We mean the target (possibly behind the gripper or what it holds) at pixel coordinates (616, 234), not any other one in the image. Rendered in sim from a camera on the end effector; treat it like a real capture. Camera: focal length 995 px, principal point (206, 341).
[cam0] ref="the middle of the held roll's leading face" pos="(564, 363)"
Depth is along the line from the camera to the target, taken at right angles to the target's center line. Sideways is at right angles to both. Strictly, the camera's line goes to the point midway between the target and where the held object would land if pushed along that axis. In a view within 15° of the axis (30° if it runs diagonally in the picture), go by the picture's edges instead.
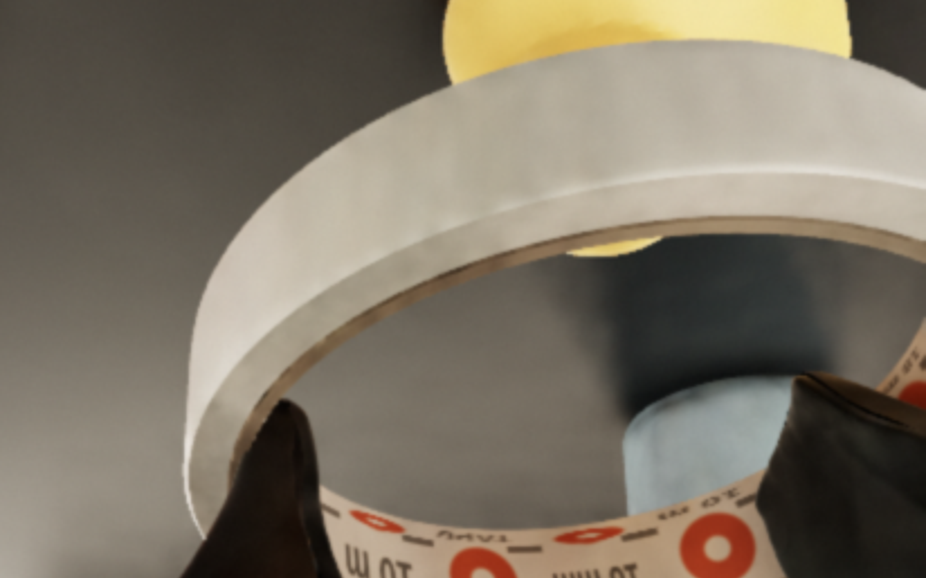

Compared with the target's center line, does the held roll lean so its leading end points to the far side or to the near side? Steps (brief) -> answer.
If it were straight, the held roll would be seen about 66° from end-on
It's seen about 53° from end-on
Its rear end leans 66 - 53 = 13° to the near side, so its leading end points to the far side
Final answer: Far side
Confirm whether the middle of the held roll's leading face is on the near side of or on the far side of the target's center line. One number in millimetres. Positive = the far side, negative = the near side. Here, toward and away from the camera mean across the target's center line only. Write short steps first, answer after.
Leading end at (564, 363), target at (616, 234)
Gap along the axis ≈ 14.6 mm
Pushed straight on, it lands at (543, 259)
Its miss has a component of 8.3 px to the far side
Scale that way ≈ 4.09 px/mm
Offset = 8.3 / 4.09 = 2.0 mm
Final answer: 2.0
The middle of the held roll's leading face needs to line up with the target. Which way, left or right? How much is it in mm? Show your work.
Leading end at (564, 363), target at (616, 234)
Gap along the axis ≈ 14.6 mm
Pushed straight on, it lands at (543, 259)
Its miss has a component of 77.2 px left
Scale that way ≈ 8.69 px/mm
Offset = 77.2 / 8.69 = 8.9 mm
Final answer: Right, 8.9 mm
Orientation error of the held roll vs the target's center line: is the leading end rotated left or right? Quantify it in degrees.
Left, 3 degrees
